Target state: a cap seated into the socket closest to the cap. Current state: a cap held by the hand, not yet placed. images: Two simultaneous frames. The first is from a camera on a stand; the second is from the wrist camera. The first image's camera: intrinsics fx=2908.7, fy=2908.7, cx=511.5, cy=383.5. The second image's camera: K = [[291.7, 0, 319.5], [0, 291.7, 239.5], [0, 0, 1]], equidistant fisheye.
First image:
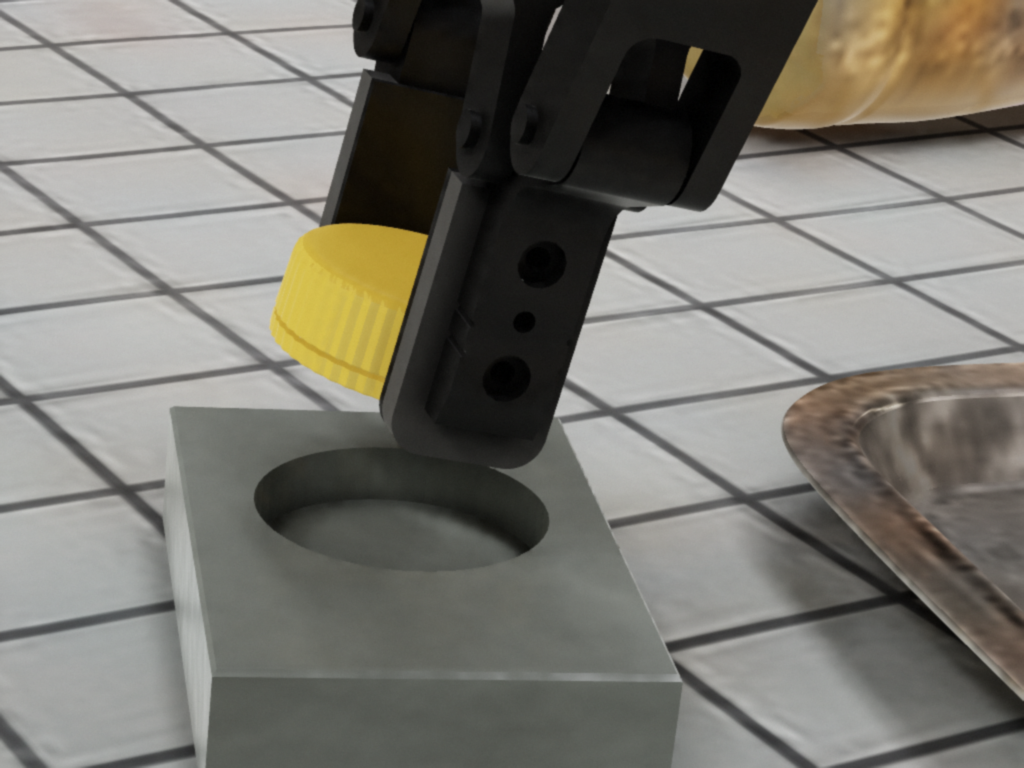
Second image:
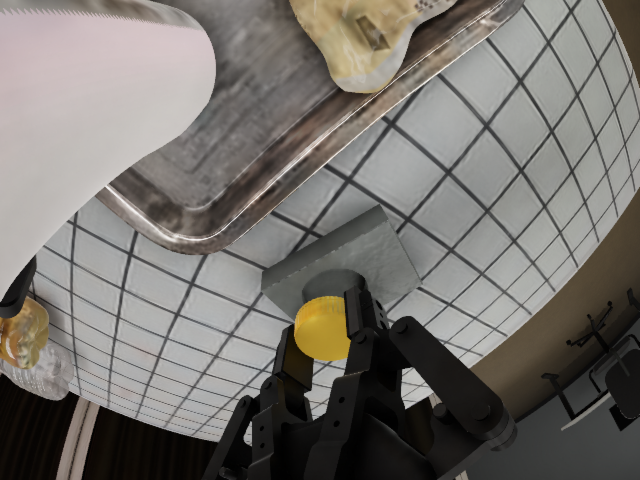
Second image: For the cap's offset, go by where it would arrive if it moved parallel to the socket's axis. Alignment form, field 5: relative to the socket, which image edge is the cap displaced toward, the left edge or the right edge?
Left edge
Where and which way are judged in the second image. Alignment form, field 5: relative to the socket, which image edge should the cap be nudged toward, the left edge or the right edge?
Right edge
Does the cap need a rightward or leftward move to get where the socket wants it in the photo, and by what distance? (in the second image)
Rightward, 6.3 mm
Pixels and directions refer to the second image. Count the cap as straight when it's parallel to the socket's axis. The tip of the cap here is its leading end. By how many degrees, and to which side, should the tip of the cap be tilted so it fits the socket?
6° to the left
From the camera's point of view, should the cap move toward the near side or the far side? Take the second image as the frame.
Toward the near side.
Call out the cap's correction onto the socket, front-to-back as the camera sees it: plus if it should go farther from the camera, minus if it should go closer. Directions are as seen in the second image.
-3.0 mm
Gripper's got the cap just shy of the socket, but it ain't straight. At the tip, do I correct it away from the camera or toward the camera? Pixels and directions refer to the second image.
Toward
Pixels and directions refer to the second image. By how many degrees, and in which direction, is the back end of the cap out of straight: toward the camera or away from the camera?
9°, toward the camera
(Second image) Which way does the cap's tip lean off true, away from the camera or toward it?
Away
